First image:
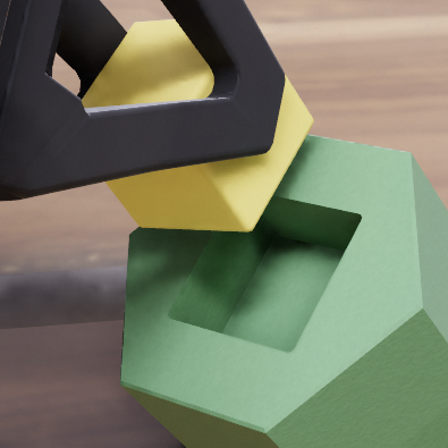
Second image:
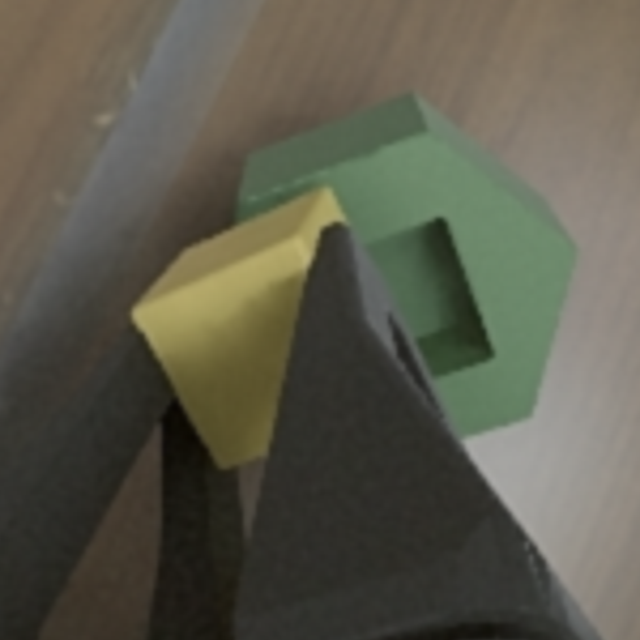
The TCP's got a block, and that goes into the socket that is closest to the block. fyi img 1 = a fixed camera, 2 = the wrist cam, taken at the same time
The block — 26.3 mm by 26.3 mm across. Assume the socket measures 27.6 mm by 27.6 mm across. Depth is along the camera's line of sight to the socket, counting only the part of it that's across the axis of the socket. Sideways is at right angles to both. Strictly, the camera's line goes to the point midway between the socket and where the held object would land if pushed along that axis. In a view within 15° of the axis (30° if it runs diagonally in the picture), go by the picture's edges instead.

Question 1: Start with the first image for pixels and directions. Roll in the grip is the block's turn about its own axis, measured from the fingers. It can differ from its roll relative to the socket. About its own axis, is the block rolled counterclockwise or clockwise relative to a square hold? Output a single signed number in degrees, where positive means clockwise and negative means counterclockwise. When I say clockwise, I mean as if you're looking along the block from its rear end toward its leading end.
-1
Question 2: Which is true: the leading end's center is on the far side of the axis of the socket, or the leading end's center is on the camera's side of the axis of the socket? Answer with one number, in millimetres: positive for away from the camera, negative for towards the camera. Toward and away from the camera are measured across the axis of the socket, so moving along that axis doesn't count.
17.2
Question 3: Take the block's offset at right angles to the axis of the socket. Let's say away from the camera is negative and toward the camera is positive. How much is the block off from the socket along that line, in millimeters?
-17.2 mm
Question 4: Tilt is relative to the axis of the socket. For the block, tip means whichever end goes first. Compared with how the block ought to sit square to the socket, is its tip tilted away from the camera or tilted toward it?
Toward it
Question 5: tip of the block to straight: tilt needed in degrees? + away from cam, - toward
+9°
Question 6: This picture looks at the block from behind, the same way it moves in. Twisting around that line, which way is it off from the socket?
Counterclockwise.
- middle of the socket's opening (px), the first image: [263, 266]
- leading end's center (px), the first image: [227, 175]
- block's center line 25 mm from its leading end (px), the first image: [157, 75]
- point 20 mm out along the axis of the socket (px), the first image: [210, 202]
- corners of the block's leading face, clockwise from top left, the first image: [204, 122], [317, 120], [253, 234], [138, 229]
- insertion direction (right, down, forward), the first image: [0.45, 0.55, 0.70]
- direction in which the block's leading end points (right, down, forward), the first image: [0.48, 0.66, 0.58]
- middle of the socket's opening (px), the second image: [391, 316]
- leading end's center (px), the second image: [292, 290]
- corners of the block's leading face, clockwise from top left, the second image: [182, 250], [329, 182], [404, 330], [259, 388]
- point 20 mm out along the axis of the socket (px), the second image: [401, 378]
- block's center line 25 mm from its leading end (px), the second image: [259, 356]
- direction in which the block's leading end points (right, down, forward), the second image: [0.17, -0.32, 0.93]
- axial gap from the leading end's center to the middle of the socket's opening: 5.7 mm
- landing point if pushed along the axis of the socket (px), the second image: [293, 275]
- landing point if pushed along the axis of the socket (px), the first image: [241, 193]
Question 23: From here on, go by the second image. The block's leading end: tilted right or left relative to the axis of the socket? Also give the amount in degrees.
right, 9°
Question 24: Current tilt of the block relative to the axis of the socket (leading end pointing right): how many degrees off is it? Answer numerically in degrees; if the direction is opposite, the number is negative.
9
